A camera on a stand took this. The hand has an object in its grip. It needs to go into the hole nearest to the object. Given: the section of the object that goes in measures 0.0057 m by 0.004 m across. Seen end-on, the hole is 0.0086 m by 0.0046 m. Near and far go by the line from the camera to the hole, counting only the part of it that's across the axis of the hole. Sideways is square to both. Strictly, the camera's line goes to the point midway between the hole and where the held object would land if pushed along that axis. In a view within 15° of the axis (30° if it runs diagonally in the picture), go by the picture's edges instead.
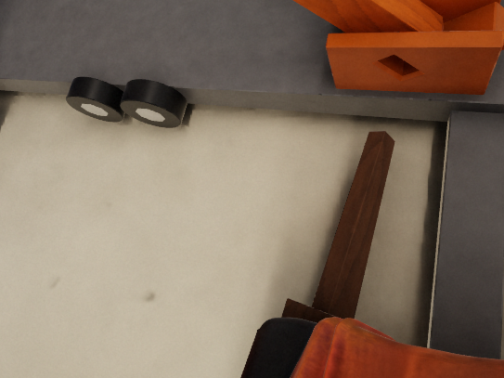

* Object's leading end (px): (382, 135)
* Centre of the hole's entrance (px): (397, 67)
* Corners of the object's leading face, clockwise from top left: (368, 130), (385, 130), (396, 141), (378, 141)
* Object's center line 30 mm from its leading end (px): (345, 266)
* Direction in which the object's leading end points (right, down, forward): [0.38, -0.88, 0.30]
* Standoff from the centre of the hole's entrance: 16 mm
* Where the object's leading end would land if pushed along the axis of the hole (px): (390, 71)
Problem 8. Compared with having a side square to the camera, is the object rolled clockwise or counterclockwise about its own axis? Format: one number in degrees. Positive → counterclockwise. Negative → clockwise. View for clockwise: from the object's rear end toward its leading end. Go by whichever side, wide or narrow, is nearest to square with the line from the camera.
32
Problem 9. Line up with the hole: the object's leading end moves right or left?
Right
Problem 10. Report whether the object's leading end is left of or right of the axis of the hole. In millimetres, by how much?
Left, 1 mm
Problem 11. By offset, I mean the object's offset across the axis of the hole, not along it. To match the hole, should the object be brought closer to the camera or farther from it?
Closer
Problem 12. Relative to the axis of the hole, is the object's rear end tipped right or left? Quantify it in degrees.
Left, 7°
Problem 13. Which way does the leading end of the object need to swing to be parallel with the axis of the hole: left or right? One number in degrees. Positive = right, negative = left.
-7
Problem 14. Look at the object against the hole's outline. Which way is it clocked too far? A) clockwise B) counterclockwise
A
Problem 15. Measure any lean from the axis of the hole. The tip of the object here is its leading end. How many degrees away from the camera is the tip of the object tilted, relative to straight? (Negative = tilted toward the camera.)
4°
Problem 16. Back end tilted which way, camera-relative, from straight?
Toward the camera.
